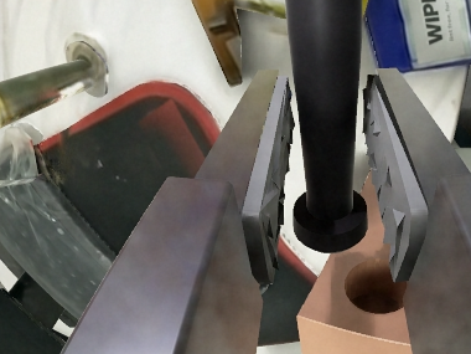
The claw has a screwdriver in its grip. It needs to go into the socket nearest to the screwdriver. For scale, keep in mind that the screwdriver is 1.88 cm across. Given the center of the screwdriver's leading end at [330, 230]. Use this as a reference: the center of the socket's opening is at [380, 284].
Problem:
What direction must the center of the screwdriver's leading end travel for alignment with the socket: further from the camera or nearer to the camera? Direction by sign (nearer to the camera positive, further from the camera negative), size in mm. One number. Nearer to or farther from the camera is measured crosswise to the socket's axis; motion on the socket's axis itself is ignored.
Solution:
-6.7
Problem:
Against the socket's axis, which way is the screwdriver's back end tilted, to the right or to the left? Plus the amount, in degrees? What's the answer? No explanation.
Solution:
Left, 1 deg
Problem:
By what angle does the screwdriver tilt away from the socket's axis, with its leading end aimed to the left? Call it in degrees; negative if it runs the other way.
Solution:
-1
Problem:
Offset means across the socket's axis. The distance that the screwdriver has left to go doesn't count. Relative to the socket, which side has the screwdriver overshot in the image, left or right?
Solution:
Left
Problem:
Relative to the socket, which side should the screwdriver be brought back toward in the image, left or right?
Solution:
Right
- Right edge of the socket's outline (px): [415, 285]
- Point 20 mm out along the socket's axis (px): [386, 248]
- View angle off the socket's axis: 35 deg
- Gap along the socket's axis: 33.9 mm
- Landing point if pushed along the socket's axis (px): [329, 297]
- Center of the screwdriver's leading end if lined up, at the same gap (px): [392, 216]
